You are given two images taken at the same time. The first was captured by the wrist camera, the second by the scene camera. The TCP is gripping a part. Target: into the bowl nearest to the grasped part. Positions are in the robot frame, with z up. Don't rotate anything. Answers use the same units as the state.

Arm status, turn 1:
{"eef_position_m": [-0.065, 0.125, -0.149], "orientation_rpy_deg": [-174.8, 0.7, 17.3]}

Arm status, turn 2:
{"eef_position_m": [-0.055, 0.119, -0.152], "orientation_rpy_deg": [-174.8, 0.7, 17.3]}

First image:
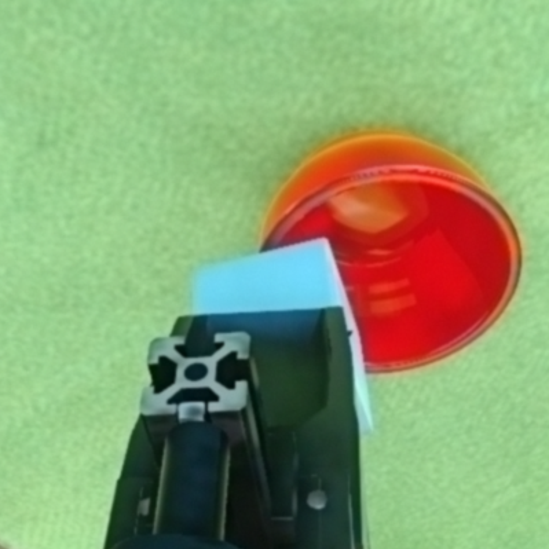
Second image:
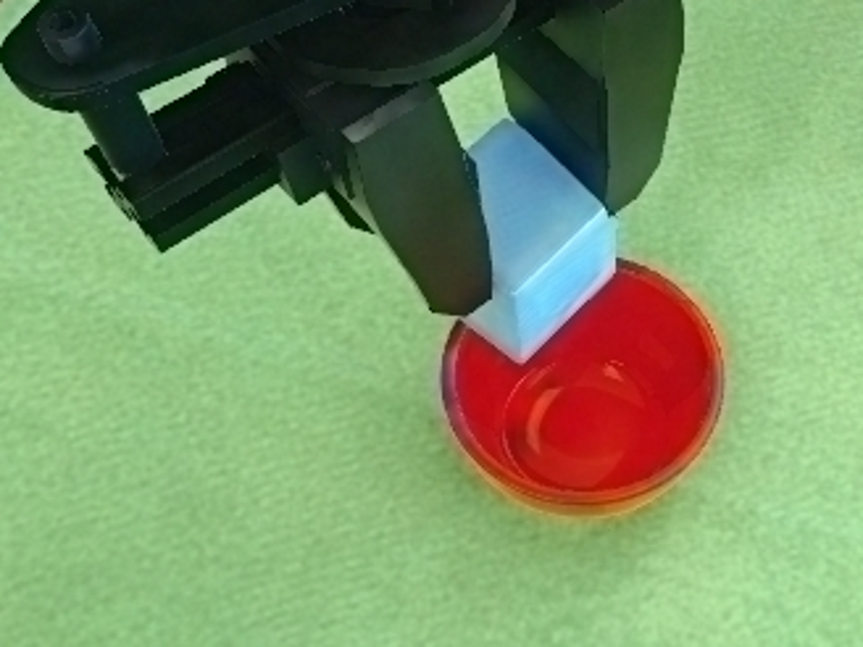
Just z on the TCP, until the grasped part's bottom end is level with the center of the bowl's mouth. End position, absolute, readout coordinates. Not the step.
[-0.055, 0.119, -0.155]
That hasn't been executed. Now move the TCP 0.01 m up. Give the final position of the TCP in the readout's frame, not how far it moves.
[-0.055, 0.119, -0.142]
